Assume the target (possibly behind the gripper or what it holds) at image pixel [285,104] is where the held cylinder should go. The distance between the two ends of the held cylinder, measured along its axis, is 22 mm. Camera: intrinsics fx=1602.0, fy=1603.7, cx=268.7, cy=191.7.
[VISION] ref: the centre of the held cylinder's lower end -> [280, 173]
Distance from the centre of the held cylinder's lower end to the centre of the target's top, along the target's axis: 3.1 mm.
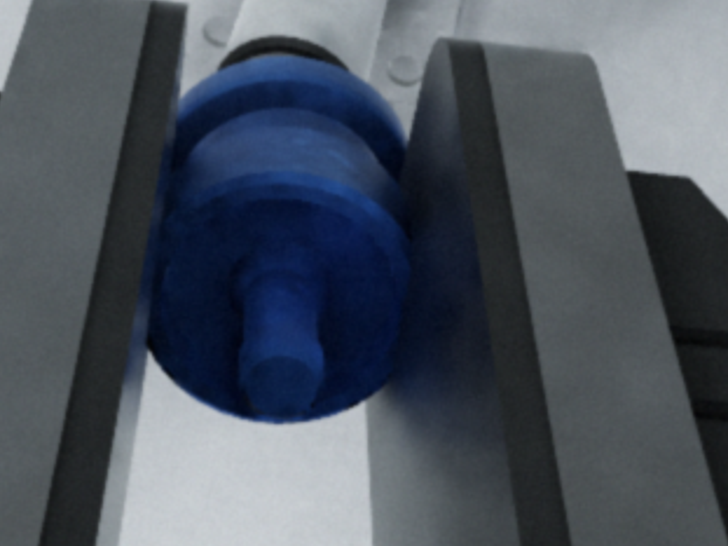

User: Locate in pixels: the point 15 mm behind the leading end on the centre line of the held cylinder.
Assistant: [281, 304]
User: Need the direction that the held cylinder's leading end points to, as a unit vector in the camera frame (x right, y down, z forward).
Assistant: [0.00, -0.42, 0.91]
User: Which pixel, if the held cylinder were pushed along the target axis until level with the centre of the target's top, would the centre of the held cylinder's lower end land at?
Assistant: [289, 140]
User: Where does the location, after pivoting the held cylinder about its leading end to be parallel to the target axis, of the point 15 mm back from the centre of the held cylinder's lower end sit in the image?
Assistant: [226, 358]
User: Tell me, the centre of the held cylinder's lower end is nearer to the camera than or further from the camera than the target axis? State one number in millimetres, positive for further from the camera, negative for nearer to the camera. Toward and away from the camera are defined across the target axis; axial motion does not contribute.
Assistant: +2
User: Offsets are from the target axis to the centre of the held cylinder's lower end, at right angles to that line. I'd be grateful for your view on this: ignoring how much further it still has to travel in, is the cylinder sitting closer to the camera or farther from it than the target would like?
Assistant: farther
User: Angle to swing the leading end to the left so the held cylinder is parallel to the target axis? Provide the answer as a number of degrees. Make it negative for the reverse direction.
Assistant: -7
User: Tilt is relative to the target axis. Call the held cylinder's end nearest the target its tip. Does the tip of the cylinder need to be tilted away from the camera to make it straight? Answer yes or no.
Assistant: no
